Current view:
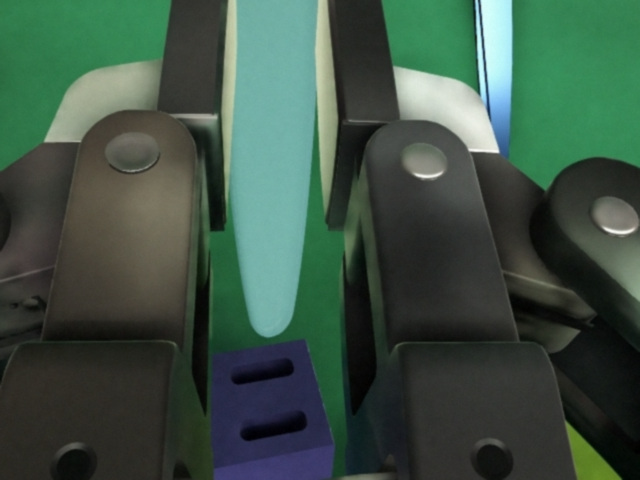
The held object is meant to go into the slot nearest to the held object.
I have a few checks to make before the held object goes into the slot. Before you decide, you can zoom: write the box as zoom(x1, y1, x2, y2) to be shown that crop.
zoom(90, 90, 430, 430)
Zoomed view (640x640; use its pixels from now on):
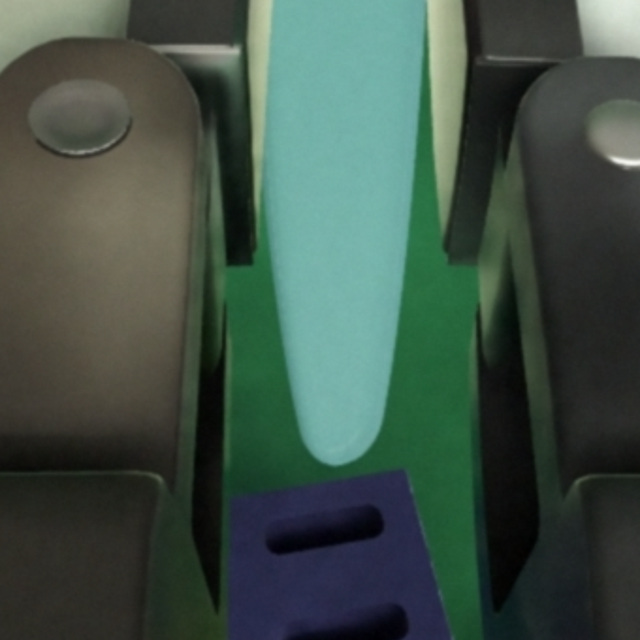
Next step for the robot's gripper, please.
Tilt the held object's tail end 11 degrees nearer to the camera, pivoting on its leading end. Roll it 14 degrees clockwise, as seen from its tail end. Shift the held object 2.3 mm to the left. Then push it straight in.
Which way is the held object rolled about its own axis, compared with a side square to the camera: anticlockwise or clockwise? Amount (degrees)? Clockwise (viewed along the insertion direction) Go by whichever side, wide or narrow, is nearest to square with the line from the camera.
24 degrees anticlockwise
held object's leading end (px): (341, 460)
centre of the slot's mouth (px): (324, 529)
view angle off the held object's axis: 48 degrees
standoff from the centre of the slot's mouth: 13.5 mm
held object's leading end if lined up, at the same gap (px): (321, 462)
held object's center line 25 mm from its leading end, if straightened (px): (338, 307)
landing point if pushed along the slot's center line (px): (343, 527)
